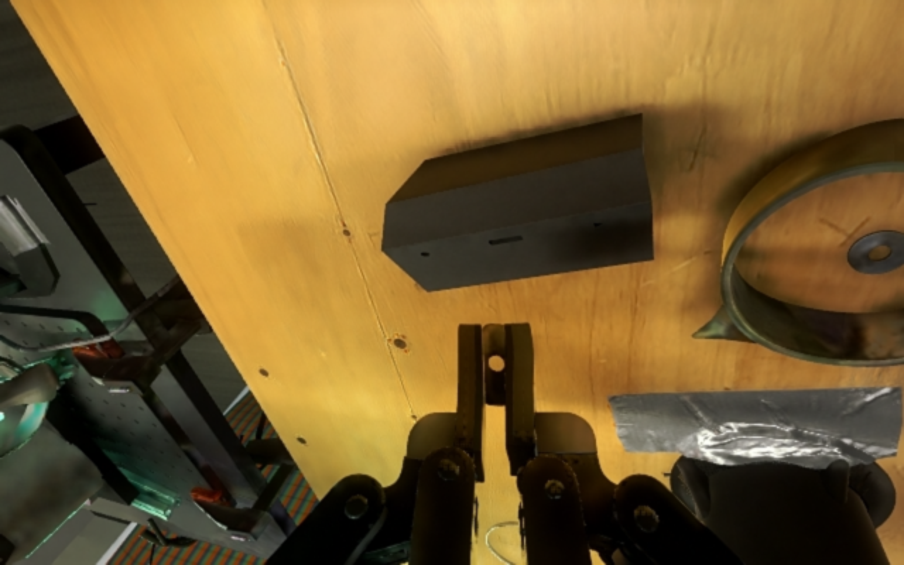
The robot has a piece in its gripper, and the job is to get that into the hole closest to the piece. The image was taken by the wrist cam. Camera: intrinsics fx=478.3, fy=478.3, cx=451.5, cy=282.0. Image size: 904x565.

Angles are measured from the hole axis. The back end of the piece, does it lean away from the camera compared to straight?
No

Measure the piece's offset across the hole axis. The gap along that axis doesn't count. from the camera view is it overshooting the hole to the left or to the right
to the left

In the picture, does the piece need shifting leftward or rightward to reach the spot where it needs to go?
It needs shifting rightward.

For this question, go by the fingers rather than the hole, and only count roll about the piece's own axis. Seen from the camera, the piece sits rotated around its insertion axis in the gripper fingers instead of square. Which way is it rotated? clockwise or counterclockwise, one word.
clockwise

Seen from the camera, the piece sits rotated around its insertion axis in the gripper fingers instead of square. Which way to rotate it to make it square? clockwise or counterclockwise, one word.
counterclockwise

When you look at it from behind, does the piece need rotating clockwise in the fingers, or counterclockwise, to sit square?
counterclockwise

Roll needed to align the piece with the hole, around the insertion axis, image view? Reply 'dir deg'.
ccw 27

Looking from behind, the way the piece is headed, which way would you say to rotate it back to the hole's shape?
Counterclockwise.

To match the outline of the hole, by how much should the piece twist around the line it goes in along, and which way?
Anticlockwise, 27°.
